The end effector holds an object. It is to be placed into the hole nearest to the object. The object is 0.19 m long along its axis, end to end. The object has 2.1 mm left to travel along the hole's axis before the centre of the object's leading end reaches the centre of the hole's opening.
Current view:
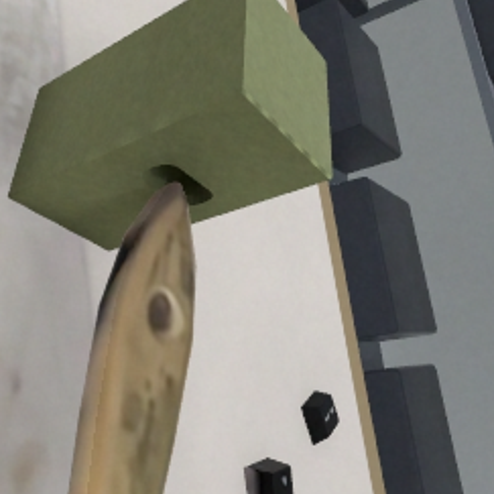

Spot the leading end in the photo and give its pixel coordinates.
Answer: (172, 185)

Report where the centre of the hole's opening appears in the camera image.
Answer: (177, 186)

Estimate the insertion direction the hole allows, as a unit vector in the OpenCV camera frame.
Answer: [0.06, -0.85, 0.52]

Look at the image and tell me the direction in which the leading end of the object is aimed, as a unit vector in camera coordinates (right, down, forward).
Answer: [0.09, -0.81, 0.58]

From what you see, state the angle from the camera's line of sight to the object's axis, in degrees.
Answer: 54°

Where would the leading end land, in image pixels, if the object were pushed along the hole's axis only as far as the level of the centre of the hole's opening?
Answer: (173, 178)

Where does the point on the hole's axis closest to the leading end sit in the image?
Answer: (176, 193)

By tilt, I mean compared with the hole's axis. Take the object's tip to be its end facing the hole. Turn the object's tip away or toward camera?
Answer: toward

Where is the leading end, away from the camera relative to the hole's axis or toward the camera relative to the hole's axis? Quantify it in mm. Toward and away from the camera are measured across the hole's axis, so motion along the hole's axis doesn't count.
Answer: toward, 3.4 mm

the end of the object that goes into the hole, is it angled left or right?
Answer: right

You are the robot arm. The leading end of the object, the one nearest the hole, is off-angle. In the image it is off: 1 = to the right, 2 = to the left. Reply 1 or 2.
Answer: 1

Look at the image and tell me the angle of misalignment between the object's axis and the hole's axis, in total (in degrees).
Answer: 4°

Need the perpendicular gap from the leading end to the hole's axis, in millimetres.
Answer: 3.6 mm
